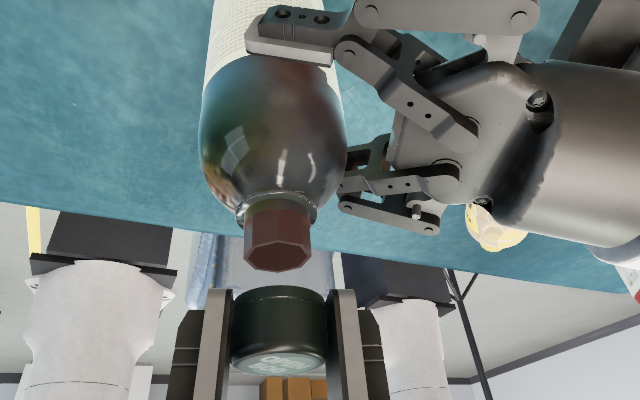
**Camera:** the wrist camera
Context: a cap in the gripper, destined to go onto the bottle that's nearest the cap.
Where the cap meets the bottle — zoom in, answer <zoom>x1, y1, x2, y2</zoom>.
<zoom>160, 130, 410, 380</zoom>
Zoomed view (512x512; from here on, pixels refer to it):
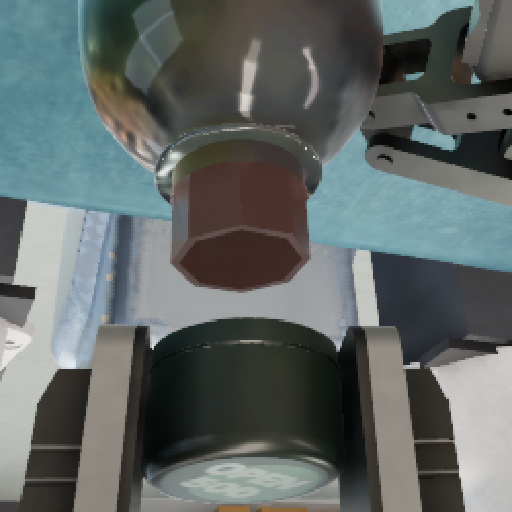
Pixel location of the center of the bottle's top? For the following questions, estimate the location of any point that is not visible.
(241, 261)
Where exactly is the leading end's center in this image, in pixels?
(244, 356)
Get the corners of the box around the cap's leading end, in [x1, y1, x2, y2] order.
[149, 316, 337, 390]
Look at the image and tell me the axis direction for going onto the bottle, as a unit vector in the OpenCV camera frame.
[-0.08, -0.80, 0.59]
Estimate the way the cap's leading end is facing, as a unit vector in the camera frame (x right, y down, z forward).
[-0.06, -0.80, 0.60]
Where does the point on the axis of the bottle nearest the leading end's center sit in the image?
(243, 369)
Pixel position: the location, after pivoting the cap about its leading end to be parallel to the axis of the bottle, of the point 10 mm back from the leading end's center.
(245, 420)
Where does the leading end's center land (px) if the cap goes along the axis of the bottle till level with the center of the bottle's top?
(241, 246)
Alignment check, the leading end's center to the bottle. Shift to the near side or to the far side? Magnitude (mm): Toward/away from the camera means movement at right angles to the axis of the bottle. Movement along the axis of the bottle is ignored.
5.3 mm to the far side
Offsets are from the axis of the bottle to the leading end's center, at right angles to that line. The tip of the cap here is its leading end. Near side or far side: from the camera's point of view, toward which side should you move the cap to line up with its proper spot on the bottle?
Far side
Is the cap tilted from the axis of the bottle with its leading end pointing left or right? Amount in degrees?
1.4° right
